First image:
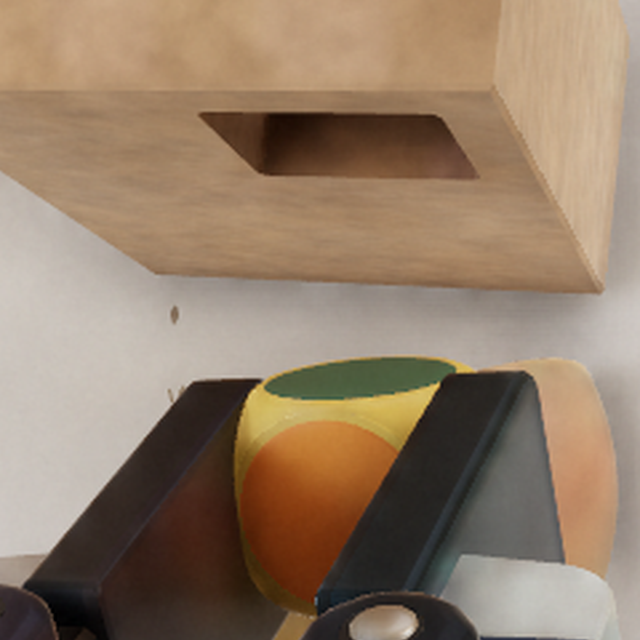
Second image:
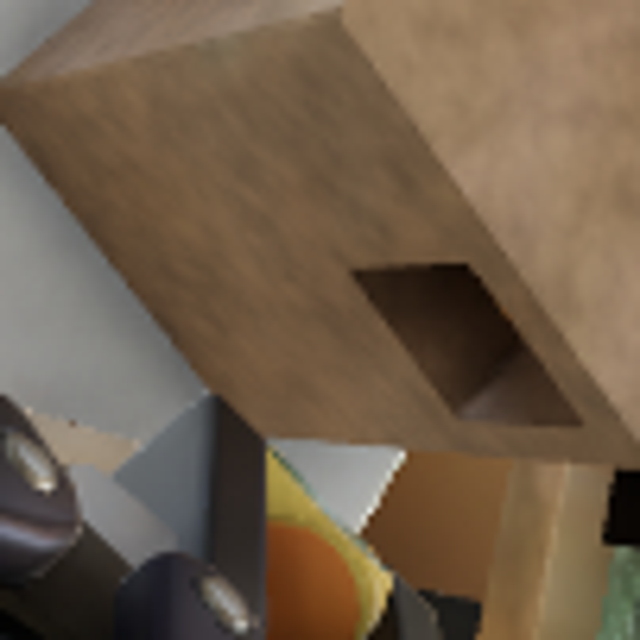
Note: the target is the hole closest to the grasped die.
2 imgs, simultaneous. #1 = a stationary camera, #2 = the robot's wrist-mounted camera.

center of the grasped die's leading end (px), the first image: [359, 377]
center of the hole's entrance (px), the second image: [463, 346]
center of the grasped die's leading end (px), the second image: [324, 505]
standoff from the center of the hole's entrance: 19.1 mm
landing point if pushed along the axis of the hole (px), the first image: [383, 162]
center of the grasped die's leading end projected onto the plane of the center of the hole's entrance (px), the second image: [449, 365]
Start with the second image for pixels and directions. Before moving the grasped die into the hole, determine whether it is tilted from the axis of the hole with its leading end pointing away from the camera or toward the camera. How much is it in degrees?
23° toward
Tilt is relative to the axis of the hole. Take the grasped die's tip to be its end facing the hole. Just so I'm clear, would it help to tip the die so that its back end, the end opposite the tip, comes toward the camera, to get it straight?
Yes
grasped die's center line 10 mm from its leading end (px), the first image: [369, 489]
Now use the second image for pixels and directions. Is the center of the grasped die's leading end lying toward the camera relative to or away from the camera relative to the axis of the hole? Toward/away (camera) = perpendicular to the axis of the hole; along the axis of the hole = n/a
away
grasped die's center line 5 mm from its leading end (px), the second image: [284, 544]
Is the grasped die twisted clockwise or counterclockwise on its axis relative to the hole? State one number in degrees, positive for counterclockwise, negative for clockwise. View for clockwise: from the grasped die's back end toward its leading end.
5
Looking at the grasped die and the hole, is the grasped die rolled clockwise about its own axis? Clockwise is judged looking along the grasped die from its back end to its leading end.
no
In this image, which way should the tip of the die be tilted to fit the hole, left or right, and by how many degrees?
Left, 4 degrees
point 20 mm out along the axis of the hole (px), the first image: [316, 377]
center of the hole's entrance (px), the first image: [342, 147]
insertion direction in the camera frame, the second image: [0.61, -0.60, 0.52]
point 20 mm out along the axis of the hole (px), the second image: [330, 496]
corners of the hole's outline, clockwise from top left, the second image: [345, 268], [470, 262], [588, 429], [458, 421]
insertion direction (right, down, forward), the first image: [0.13, -0.99, 0.09]
